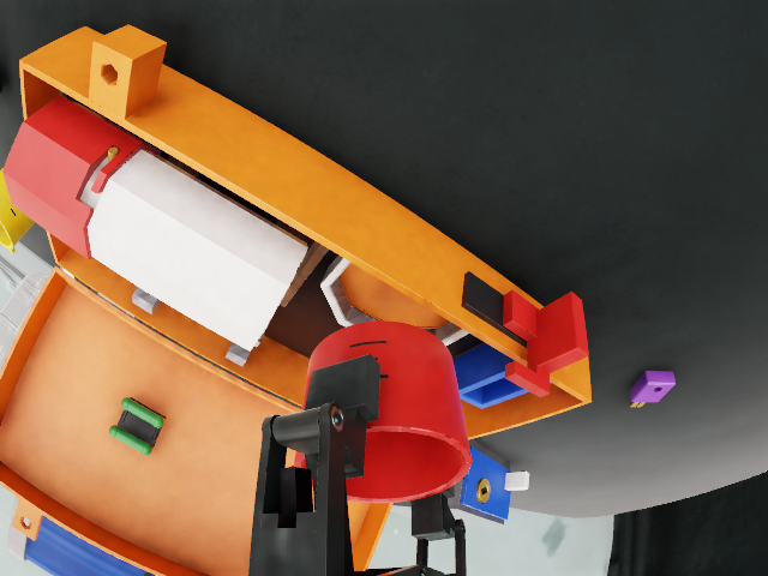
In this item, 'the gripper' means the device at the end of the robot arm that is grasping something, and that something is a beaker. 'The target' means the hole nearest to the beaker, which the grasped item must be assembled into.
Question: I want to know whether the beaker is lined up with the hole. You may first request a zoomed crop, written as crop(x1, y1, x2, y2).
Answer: crop(200, 190, 580, 570)
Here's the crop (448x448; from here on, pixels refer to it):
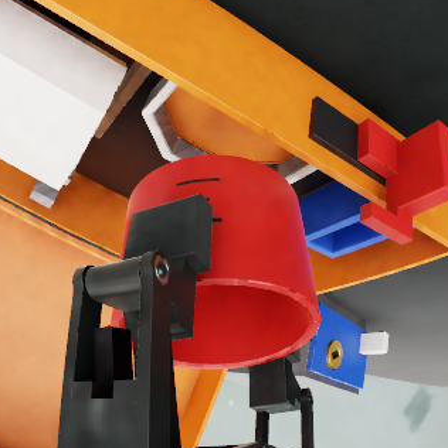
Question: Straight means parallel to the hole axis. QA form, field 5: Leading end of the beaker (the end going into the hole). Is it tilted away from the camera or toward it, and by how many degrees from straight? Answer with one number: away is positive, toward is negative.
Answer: 15°
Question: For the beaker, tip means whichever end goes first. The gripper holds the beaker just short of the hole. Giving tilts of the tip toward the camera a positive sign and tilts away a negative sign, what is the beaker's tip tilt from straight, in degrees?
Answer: -15°
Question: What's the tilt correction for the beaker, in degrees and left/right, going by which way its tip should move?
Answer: 12° right
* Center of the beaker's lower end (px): (213, 217)
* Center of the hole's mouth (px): (234, 139)
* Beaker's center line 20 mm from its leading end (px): (214, 267)
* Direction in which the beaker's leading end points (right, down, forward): [-0.02, -0.59, 0.80]
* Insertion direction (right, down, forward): [0.22, -0.74, 0.63]
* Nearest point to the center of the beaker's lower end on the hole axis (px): (214, 217)
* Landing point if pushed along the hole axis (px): (233, 140)
